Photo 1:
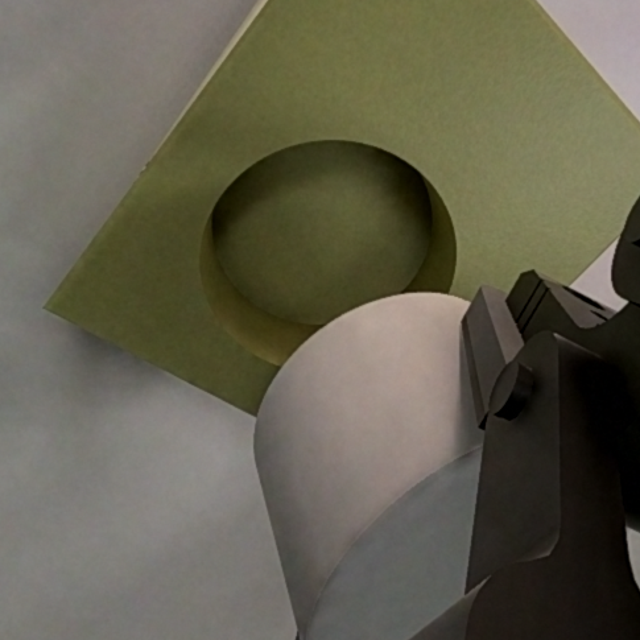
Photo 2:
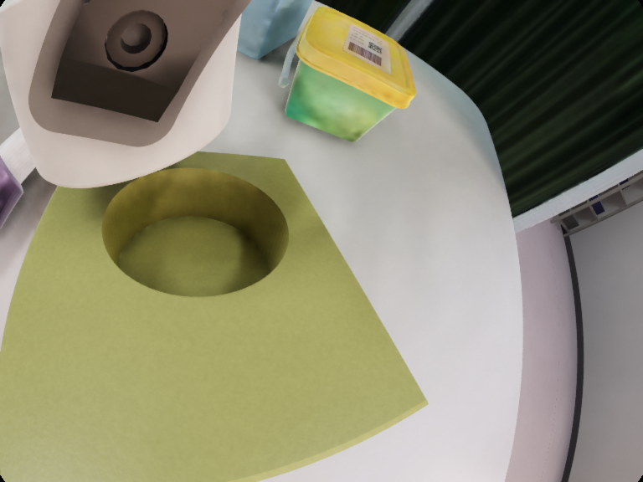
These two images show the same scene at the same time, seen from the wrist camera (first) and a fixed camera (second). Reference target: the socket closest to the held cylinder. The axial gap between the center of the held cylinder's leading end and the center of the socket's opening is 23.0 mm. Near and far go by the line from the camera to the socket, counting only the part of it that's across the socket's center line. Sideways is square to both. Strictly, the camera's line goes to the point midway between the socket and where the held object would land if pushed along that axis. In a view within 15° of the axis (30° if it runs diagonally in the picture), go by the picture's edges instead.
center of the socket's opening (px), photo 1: (333, 267)
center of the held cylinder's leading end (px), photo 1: (391, 412)
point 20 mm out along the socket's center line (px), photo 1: (343, 314)
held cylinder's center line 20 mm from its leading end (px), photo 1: (437, 488)
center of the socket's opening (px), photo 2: (196, 215)
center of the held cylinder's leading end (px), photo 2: (130, 120)
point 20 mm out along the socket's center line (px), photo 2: (204, 151)
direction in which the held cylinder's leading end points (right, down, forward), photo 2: [-0.24, 0.62, 0.75]
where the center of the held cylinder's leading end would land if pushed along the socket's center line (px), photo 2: (130, 194)
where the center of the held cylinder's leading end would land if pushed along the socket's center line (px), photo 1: (374, 347)
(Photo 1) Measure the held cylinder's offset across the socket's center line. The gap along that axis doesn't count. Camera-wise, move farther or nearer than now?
Nearer
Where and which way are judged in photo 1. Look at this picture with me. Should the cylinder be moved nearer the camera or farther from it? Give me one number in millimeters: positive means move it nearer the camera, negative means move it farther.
+22.5 mm
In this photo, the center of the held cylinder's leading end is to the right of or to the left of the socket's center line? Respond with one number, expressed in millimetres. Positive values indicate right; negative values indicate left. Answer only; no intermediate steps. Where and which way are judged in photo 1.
4.6
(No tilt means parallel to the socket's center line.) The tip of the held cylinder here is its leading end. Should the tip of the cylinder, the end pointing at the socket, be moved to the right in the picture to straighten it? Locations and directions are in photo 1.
Yes
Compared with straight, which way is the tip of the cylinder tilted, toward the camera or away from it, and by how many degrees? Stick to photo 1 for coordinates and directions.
Toward the camera, 4°
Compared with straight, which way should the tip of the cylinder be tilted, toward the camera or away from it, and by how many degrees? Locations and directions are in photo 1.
Away from the camera, 4°
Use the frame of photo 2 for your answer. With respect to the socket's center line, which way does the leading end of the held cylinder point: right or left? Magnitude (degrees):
10° right
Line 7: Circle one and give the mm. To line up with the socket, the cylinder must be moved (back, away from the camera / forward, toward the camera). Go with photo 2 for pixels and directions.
Forward, toward the camera, 11.3 mm
